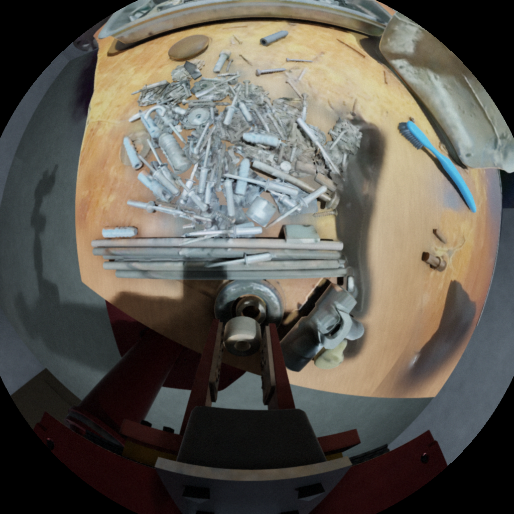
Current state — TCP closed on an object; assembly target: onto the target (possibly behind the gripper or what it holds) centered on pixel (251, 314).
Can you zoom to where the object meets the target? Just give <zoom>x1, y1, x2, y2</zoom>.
<zoom>190, 260, 290, 360</zoom>
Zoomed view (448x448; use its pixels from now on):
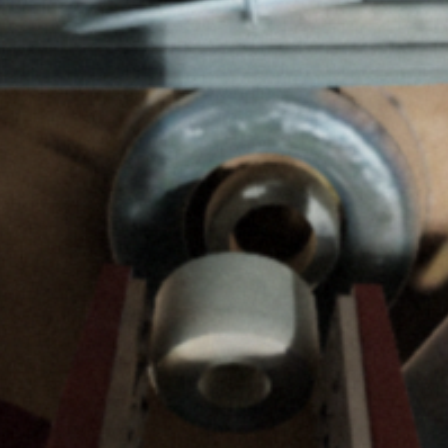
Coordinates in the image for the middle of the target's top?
x=273, y=243
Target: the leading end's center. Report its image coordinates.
x=235, y=312
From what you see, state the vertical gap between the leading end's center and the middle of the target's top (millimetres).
20.5 mm
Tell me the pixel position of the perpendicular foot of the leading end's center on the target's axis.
x=276, y=300
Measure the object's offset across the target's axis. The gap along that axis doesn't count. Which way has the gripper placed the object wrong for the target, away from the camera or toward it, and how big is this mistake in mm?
Away from the camera, 2.0 mm.
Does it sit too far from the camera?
Yes.
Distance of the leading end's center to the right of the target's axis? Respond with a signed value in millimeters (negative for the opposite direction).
-5.7
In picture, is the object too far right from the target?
No
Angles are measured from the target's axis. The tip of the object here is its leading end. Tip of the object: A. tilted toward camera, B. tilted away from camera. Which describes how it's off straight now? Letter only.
A
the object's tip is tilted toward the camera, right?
yes
